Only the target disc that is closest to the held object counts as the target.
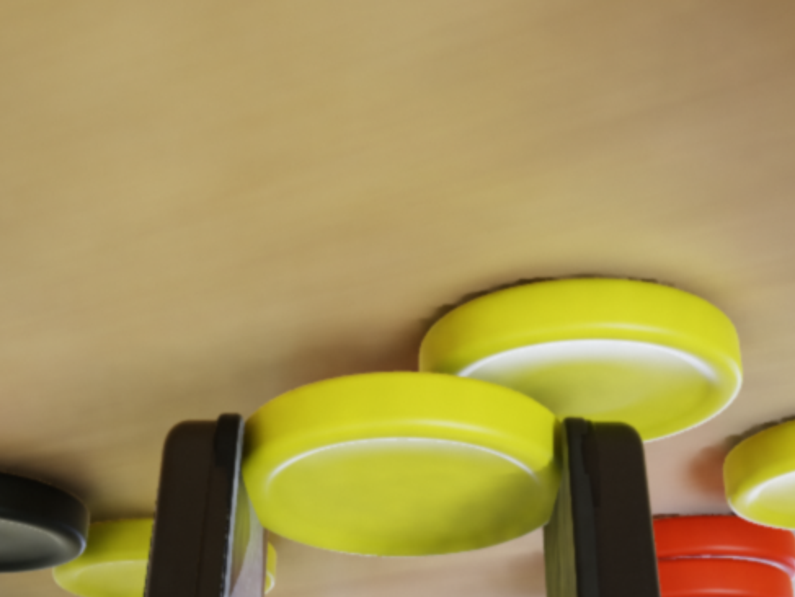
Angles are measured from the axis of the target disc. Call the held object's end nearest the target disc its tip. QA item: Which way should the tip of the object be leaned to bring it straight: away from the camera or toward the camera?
The tip should be leaned 5° toward the camera.
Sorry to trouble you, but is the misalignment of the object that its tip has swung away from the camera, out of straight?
Yes
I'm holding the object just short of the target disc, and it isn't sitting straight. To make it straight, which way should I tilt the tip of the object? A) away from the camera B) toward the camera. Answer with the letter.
B
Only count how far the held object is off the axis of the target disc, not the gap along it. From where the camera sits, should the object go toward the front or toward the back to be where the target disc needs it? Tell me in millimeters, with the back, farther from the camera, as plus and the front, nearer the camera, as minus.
+0.8 mm
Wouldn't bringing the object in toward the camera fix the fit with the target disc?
No
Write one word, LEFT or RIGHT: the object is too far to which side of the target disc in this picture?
LEFT
